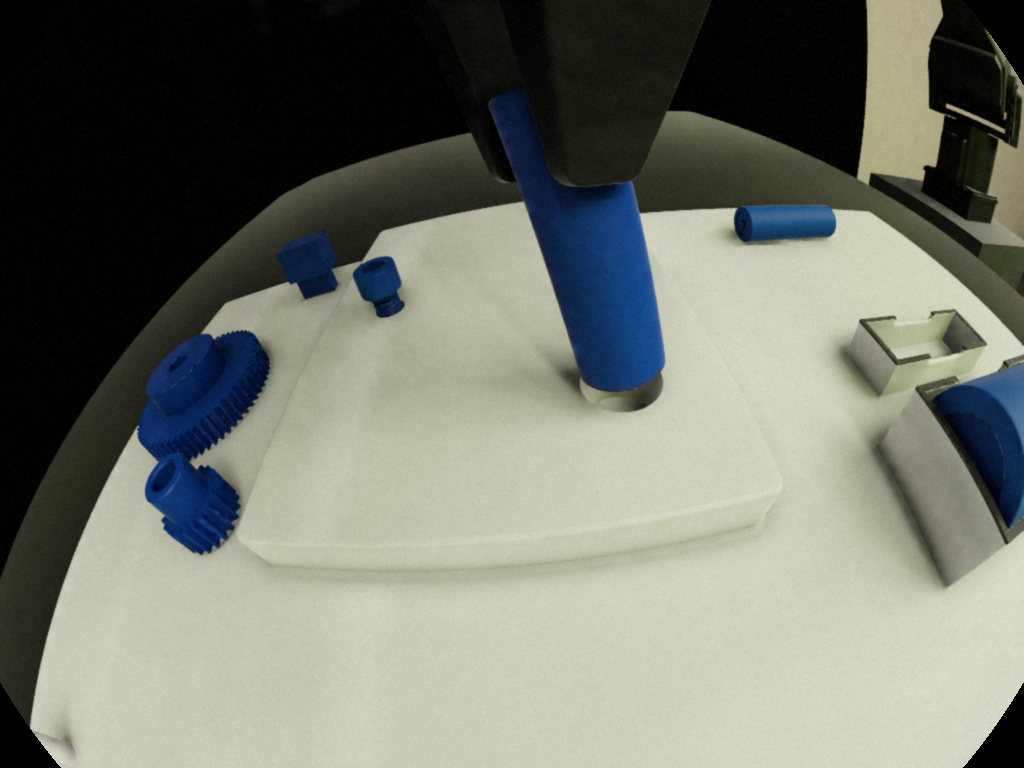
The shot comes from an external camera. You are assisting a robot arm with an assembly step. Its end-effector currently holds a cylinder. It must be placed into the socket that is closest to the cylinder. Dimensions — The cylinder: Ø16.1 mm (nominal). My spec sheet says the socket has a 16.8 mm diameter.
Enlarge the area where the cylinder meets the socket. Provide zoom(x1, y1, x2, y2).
zoom(390, 150, 800, 560)
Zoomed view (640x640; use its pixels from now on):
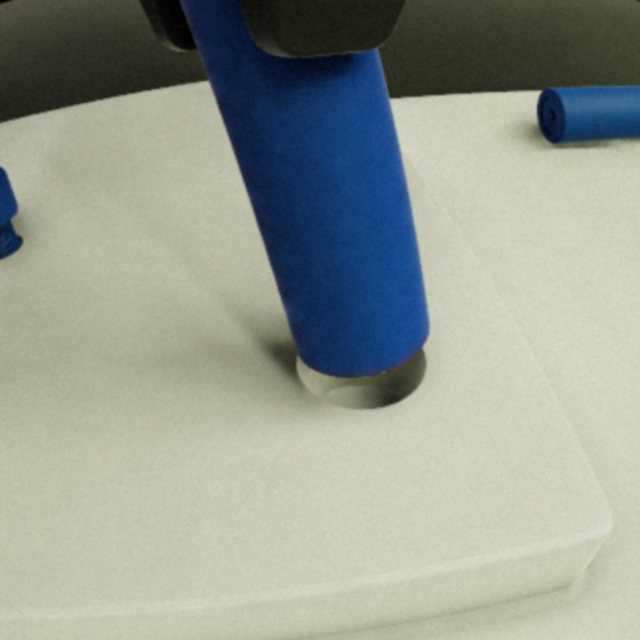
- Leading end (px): [363, 335]
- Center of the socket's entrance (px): [361, 359]
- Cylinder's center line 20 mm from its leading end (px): [326, 180]
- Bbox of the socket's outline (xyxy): [297, 317, 425, 407]
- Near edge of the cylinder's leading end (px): [360, 380]
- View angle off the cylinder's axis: 53 degrees
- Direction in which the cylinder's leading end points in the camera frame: [0.33, 0.76, 0.56]
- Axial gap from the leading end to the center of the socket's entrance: 7.5 mm
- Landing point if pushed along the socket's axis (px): [361, 379]
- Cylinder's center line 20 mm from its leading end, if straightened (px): [362, 184]
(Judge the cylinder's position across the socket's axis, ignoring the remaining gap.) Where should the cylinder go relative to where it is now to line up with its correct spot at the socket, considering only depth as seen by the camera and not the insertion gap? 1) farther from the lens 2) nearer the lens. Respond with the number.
1
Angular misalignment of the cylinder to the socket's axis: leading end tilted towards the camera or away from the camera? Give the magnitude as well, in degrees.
5 degrees towards
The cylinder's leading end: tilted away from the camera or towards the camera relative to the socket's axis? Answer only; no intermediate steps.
Towards
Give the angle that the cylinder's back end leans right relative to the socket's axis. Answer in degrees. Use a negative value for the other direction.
-11
